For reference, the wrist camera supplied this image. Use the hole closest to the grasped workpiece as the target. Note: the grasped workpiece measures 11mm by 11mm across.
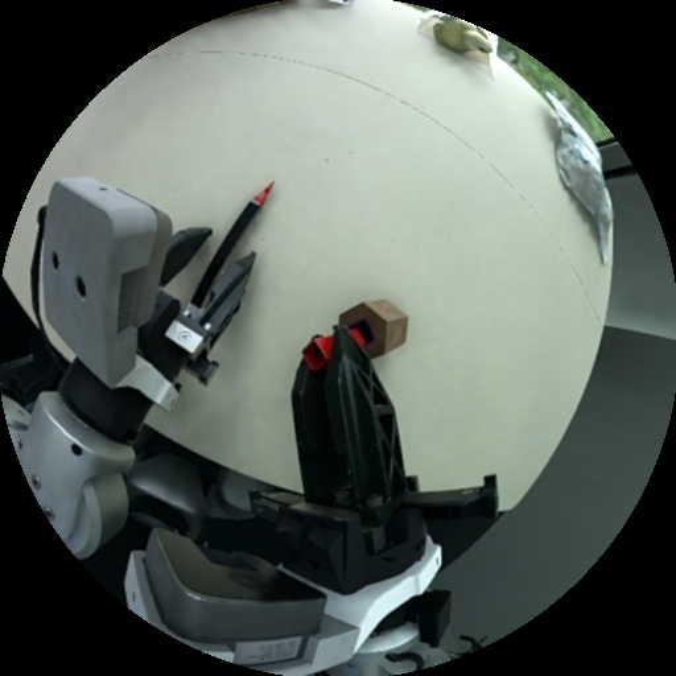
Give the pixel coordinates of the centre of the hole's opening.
(360, 333)
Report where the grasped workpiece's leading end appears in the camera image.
(355, 340)
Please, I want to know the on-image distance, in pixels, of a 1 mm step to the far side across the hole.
1.5
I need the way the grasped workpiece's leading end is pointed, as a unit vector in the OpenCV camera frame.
[0.55, -0.17, 0.81]
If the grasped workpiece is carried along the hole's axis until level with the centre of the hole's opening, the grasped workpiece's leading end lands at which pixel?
(361, 338)
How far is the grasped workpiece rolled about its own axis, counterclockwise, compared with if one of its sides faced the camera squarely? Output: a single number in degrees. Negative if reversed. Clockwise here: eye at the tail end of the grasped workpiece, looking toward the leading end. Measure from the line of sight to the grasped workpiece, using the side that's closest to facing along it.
14
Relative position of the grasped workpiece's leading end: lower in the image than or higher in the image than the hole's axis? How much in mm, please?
Lower, 2.6 mm
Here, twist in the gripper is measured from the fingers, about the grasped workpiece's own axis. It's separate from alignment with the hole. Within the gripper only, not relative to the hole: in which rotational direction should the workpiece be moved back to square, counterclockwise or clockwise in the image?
Clockwise
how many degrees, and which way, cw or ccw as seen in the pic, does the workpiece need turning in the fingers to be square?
12° cw
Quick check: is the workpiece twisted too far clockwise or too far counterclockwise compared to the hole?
counterclockwise
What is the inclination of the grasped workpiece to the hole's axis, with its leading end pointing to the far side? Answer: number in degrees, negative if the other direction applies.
0
